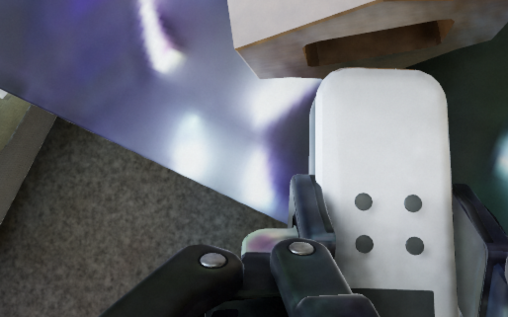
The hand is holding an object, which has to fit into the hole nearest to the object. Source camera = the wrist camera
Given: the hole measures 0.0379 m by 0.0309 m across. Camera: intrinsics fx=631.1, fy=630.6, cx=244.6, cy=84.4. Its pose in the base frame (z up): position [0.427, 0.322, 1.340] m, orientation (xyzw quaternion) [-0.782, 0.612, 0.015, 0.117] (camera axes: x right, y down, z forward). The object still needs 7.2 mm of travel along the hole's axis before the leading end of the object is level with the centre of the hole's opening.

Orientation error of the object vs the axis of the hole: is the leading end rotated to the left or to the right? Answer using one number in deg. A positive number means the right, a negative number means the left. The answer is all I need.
+8.3

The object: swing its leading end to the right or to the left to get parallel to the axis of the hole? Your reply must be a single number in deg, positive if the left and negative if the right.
+8.3

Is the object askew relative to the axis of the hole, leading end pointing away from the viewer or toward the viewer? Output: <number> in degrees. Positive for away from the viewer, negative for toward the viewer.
+8.0

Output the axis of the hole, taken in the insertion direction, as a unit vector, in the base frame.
[0.92, 0.39, 0.00]

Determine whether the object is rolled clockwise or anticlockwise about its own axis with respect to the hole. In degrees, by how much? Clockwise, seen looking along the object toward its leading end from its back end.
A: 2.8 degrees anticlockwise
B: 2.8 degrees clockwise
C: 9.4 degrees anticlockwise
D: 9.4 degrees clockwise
D

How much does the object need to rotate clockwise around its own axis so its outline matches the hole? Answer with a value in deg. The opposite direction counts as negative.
-9.4

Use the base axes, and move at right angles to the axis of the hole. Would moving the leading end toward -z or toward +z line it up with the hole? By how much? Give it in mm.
10 mm +z

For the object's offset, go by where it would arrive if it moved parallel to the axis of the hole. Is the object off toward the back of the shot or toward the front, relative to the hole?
Toward the back

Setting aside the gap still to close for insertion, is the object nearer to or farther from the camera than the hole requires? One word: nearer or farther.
farther

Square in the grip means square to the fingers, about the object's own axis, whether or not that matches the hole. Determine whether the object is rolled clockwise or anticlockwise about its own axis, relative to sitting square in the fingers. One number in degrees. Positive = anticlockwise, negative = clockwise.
-0.1

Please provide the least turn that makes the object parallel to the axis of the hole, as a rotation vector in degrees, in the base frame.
[3, -7, 9]

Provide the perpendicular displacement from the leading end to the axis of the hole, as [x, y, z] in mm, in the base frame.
[0.6, -1.3, 10.3]

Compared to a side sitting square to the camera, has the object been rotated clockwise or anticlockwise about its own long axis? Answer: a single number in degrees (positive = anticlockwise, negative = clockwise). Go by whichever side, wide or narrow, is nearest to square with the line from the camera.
-11.2

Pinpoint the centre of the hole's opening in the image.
[375, 45]

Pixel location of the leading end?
[373, 79]

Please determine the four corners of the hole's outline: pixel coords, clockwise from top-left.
[300, 44], [457, 16], [439, 45], [308, 68]

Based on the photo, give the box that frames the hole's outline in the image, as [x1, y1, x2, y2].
[300, 16, 457, 68]

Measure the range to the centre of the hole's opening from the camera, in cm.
17.2 cm

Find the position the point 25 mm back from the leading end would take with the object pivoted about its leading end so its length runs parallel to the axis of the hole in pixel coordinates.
[389, 167]

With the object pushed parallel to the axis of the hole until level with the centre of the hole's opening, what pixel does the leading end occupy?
[369, 54]
